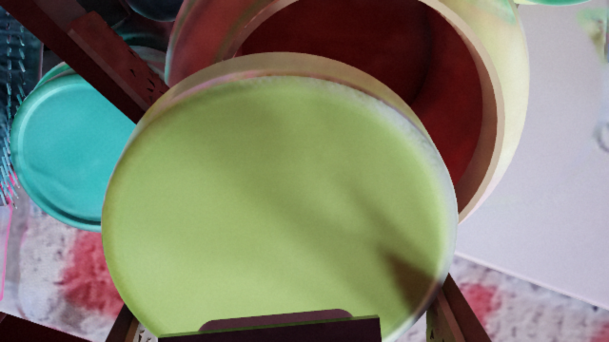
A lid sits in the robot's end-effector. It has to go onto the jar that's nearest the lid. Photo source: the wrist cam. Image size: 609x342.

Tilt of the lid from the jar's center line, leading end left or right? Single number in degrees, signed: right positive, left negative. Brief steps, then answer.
Leading end at (281, 212)
10 mm back along its center line: (281, 232)
If it were straight, that would be at (279, 229)
The difference has a component of 2.2 px right
At about 4.12 px/mm, that's 2.2 / 4.12 = 0.5 mm
Its back end leans asin(0.5 / 10) = 3° that way, so its leading end points left
Answer: -3

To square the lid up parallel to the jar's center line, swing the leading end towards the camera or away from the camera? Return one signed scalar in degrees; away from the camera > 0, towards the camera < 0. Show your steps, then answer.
Leading end at (281, 212)
10 mm back along its center line: (281, 232)
If it were straight, that would be at (279, 229)
The difference has a component of 3.7 px away from the camera
At about 3.73 px/mm, that's 3.7 / 3.73 = 1.0 mm
Its back end leans asin(1.0 / 10) = 6° that way, so its leading end points towards the camera
Answer: +6

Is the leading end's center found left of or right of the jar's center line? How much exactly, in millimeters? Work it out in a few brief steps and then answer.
Leading end at (281, 212), jar at (354, 134)
Gap along the axis ≈ 10.0 mm
Pushed straight on, it lands at (282, 197)
Its miss has a component of 73.5 px left
Scale that way ≈ 3.75 px/mm
Offset = 73.5 / 3.75 = 19.6 mm
Answer: 19.6 mm left

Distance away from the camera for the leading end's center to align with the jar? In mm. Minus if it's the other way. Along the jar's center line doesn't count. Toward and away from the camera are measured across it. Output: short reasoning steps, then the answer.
Leading end at (281, 212), jar at (354, 134)
Gap along the axis ≈ 10.0 mm
Pushed straight on, it lands at (282, 197)
Its miss has a component of 61.1 px away from the camera
Scale that way ≈ 3.52 px/mm
Offset = 61.1 / 3.52 = 17.4 mm
Answer: -17.4

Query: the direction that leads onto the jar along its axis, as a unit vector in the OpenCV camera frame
[0.01, -0.35, 0.94]

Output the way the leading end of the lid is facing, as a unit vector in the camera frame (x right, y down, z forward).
[-0.05, -0.44, 0.90]

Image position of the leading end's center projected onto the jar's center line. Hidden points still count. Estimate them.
(357, 146)
